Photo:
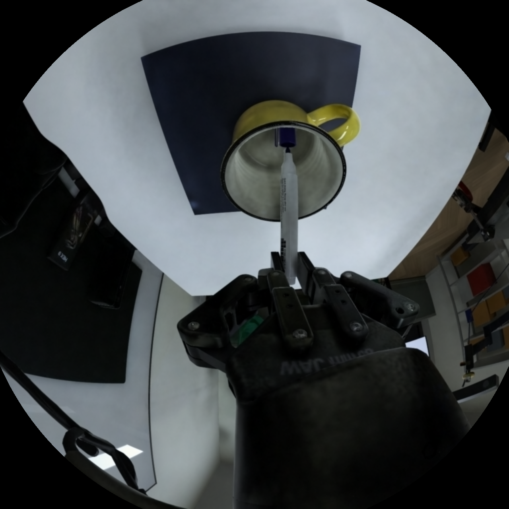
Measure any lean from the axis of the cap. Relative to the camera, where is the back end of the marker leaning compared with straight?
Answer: Toward the camera
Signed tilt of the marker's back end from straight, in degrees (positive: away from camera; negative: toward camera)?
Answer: -5°
